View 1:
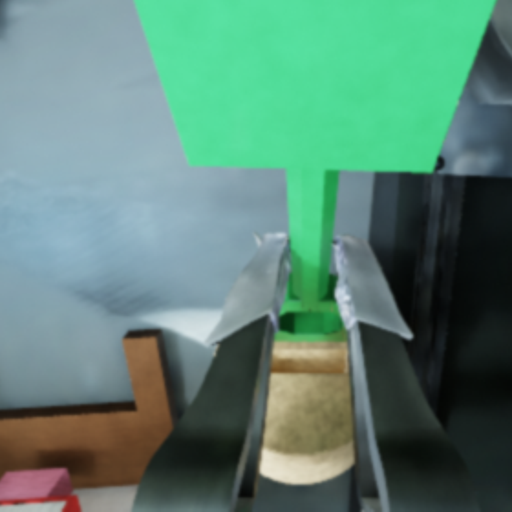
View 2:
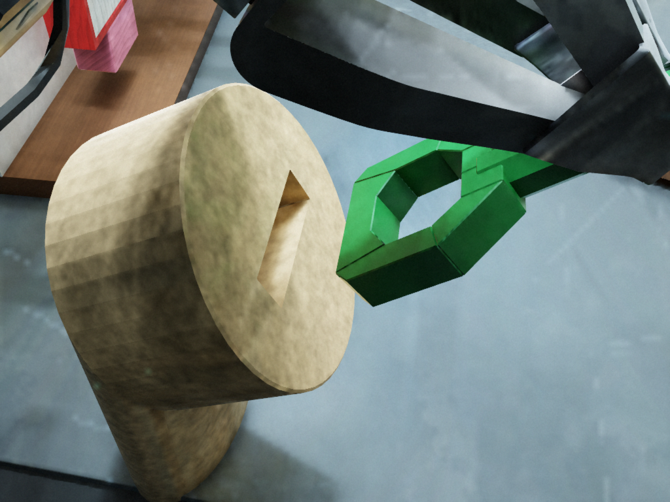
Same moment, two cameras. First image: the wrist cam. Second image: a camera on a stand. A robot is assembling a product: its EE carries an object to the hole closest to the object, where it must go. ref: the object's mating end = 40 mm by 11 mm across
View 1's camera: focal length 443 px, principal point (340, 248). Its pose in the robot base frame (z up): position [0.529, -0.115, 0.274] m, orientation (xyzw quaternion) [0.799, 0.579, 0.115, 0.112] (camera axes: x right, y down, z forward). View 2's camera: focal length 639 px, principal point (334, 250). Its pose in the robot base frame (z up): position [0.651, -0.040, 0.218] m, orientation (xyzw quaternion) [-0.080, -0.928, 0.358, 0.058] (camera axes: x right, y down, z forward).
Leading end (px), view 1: (309, 329)
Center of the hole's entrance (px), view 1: (303, 361)
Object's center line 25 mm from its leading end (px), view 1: (309, 306)
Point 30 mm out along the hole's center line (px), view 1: (303, 326)
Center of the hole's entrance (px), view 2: (286, 234)
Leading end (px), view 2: (357, 238)
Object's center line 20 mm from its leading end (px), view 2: (424, 210)
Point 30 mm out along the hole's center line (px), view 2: (389, 207)
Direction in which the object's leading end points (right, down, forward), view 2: [-0.78, 0.33, 0.54]
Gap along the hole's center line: 19 mm
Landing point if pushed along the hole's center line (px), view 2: (293, 254)
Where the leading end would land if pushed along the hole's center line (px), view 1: (309, 351)

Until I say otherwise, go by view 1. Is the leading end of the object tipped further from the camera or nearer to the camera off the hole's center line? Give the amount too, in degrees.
11° further

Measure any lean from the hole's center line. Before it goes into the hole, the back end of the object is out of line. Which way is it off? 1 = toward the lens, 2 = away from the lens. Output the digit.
1

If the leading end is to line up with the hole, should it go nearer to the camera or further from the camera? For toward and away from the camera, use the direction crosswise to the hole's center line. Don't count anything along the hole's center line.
Nearer

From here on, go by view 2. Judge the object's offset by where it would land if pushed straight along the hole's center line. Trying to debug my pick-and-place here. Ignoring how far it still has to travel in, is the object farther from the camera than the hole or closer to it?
Farther
